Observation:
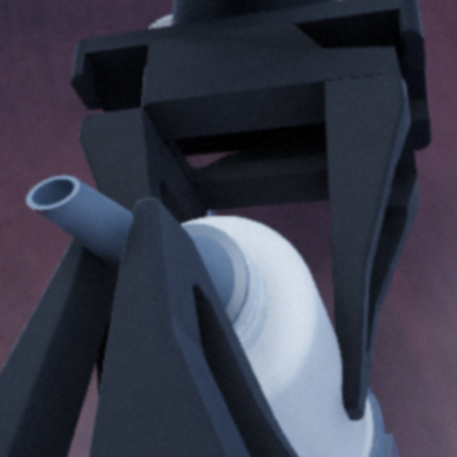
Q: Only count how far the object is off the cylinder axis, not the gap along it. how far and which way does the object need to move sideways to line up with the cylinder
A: 1.8 mm left

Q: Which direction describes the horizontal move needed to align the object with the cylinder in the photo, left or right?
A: Left

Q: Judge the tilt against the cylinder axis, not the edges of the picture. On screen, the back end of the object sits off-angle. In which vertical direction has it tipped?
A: Down

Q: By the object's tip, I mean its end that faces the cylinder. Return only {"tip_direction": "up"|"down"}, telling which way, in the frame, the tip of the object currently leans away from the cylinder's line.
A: {"tip_direction": "up"}

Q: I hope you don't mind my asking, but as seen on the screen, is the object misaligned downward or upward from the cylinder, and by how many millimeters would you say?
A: Downward, 3.2 mm

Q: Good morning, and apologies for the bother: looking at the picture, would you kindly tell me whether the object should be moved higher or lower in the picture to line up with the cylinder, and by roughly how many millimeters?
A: Higher, by 3.2 mm

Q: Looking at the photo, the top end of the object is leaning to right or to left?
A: left
